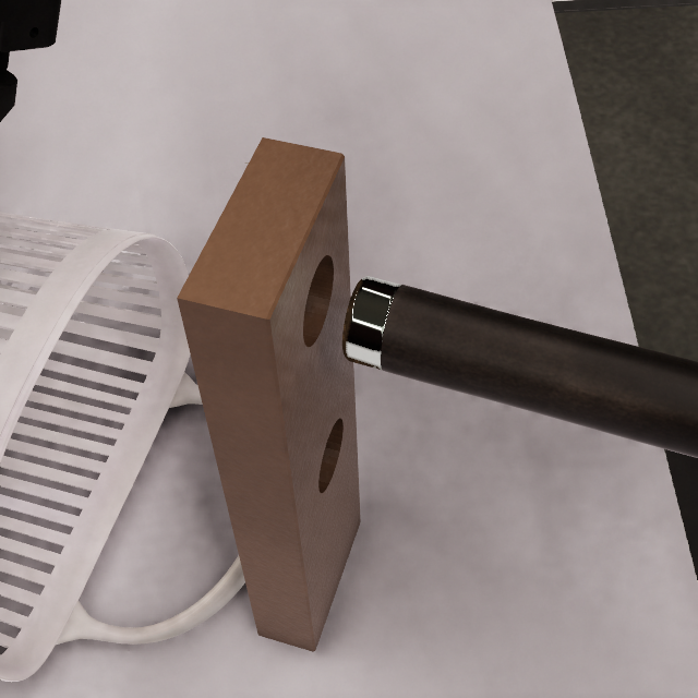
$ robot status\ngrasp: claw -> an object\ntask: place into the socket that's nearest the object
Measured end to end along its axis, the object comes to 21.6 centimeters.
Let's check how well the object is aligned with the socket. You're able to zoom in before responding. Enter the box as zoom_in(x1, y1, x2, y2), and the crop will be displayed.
zoom_in(220, 70, 650, 500)
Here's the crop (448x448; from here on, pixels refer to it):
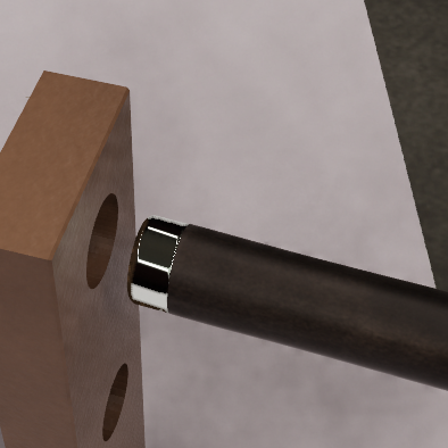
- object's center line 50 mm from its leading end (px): [379, 316]
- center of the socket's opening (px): [102, 241]
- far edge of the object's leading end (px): [146, 259]
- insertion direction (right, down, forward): [-0.95, -0.23, 0.21]
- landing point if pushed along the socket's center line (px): [101, 249]
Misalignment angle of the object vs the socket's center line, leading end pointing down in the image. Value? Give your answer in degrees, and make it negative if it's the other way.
-1
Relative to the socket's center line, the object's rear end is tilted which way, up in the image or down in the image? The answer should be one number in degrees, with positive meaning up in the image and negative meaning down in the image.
-1
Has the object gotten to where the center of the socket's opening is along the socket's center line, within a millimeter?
no
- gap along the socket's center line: 8.0 mm
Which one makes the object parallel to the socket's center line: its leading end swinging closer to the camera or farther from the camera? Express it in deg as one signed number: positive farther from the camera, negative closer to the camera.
0
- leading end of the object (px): [138, 257]
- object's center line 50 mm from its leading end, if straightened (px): [380, 314]
